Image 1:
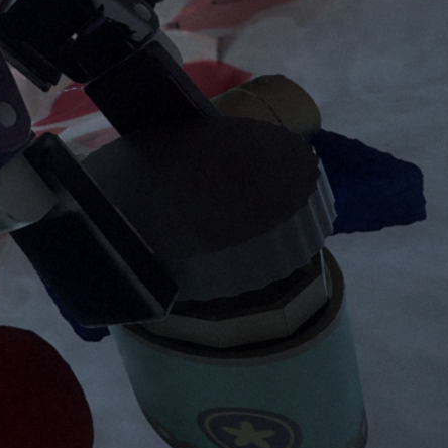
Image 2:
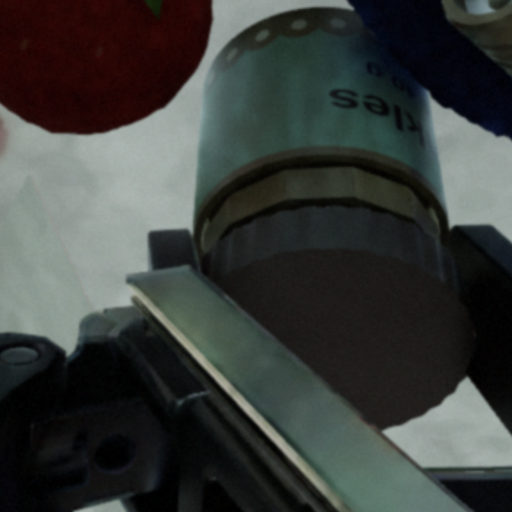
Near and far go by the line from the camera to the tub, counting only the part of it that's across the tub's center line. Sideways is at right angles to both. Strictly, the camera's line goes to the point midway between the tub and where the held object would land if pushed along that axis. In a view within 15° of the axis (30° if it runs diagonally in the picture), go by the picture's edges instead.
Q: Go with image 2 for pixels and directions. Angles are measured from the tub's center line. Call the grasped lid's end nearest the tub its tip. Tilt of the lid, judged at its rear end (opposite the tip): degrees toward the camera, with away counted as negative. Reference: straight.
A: 6°

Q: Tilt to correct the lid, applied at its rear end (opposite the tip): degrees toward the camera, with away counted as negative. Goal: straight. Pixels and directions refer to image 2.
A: -6°
